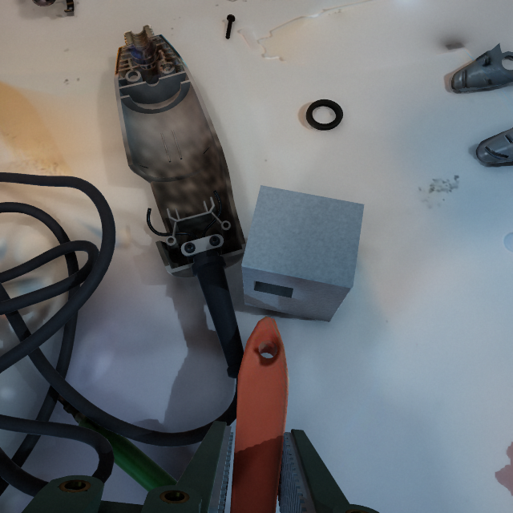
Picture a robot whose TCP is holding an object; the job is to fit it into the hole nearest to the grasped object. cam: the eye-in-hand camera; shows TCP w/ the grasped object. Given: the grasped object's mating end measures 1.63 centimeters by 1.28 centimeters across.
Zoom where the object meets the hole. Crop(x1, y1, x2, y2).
crop(160, 250, 360, 450)
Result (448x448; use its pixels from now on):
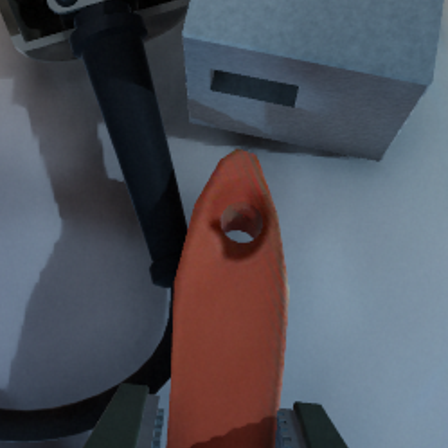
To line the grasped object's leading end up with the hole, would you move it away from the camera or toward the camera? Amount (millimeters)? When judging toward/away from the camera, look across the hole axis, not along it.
Toward, 3 mm
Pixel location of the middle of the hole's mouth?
[253, 88]
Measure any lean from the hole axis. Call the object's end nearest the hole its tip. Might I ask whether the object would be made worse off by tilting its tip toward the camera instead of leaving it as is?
No
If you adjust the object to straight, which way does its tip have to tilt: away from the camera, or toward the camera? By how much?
Toward the camera, 15 degrees
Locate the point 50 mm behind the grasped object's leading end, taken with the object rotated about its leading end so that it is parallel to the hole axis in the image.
[185, 435]
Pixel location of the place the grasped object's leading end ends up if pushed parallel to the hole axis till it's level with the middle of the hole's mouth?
[255, 94]
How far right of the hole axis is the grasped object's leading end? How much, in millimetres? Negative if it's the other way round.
1
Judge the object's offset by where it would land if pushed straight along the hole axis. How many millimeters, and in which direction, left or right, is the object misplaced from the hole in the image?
1 mm, right
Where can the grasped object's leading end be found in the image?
[241, 164]
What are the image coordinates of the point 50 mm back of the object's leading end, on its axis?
[209, 430]
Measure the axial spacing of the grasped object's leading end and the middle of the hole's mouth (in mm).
15 mm
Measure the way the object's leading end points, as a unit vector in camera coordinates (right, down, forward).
[0.12, -0.80, 0.59]
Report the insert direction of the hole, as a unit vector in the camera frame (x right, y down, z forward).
[0.21, -0.91, 0.37]
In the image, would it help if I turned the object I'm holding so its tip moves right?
Yes
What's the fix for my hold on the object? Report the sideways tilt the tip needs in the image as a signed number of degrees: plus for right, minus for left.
4°
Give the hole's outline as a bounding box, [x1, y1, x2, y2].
[209, 67, 299, 107]
